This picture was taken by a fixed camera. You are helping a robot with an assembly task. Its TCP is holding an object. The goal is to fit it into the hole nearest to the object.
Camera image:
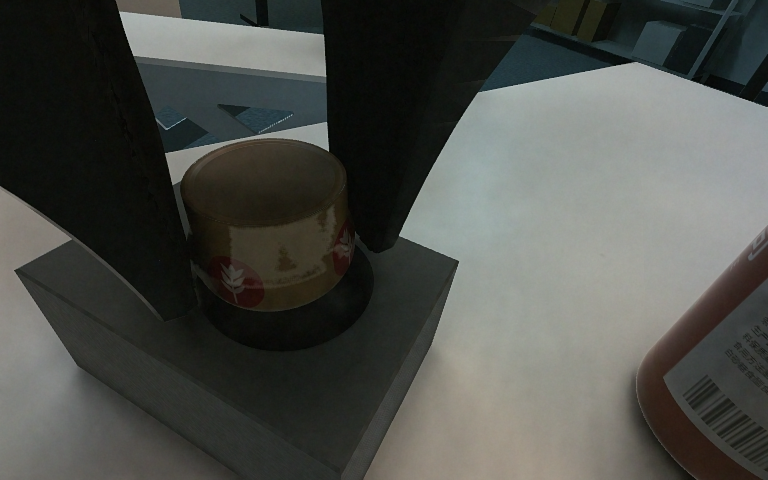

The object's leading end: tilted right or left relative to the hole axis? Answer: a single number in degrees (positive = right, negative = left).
3
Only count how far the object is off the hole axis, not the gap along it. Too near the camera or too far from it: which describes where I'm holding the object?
Too far from it.
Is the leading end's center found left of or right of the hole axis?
left
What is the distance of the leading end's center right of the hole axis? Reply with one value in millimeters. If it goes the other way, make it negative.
-2.2
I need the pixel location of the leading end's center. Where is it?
[277, 252]
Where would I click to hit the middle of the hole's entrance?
[288, 276]
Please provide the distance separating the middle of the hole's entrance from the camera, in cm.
9.8 cm
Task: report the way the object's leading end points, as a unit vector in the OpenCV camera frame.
[-0.07, 0.75, 0.66]
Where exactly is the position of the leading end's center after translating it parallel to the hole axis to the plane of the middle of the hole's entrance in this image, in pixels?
[278, 262]
